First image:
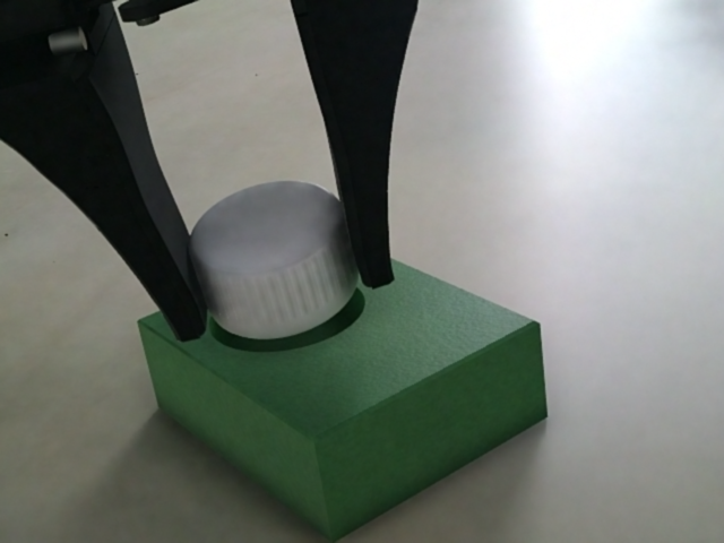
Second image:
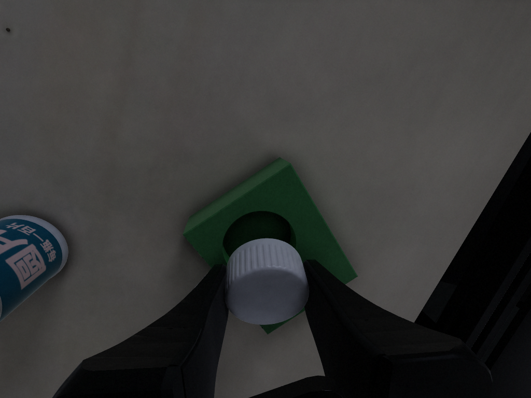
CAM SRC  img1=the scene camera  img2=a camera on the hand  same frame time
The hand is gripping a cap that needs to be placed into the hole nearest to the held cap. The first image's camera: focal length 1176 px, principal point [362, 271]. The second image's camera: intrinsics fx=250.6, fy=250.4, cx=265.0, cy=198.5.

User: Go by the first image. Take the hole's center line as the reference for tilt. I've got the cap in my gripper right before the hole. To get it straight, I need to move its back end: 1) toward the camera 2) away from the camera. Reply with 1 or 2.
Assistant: 2

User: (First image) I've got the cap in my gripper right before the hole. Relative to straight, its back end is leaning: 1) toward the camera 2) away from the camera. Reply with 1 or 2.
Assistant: 1

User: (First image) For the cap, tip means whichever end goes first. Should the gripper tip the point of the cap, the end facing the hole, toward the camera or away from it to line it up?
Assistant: Toward the camera

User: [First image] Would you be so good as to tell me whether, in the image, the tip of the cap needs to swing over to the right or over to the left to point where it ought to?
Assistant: It needs to swing 5° over to the left.

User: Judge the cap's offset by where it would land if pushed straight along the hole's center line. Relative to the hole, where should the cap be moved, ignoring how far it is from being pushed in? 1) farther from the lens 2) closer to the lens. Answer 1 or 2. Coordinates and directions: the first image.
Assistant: 1
